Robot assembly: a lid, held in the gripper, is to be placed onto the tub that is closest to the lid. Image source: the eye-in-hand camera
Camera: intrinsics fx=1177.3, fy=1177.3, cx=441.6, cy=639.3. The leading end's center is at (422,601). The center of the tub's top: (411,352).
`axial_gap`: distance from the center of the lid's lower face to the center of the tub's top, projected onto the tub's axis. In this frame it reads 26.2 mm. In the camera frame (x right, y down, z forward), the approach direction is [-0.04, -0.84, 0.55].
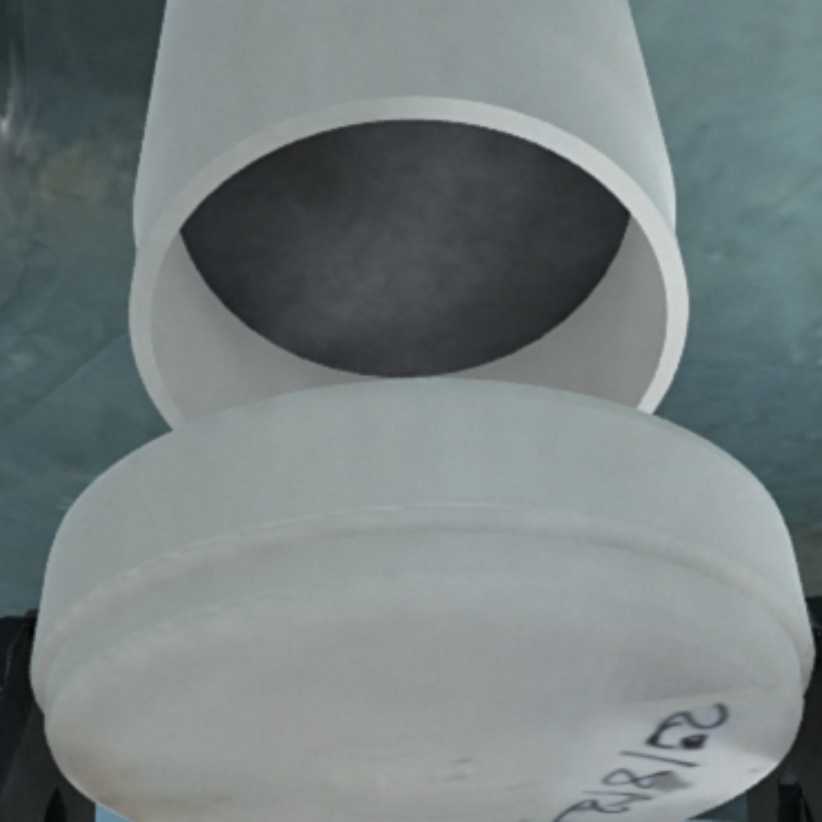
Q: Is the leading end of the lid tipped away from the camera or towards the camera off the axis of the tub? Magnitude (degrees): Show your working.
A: If it were straight, the lid would be seen about 55° from end-on
It's seen about 62° from end-on
Its tail end leans 62 - 55 = 7° away from the camera, so its leading end points towards the camera
So: towards, 7°

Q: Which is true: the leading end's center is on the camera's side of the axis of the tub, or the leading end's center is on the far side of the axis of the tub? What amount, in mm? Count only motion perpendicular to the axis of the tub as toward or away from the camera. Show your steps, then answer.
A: Leading end at (422,601), tub at (411,352)
Gap along the axis ≈ 26.2 mm
Pushed straight on, it lands at (413,387)
Its miss has a component of 34.3 px away from the camera
Scale that way ≈ 7.53 px/mm
Offset = 34.3 / 7.53 = 4.6 mm
So: far side, 4.6 mm

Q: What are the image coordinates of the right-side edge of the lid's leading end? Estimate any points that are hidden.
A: (777,590)

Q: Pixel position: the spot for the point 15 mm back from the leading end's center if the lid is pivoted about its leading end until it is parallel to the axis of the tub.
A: (429,753)

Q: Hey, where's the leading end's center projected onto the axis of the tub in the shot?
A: (420,570)
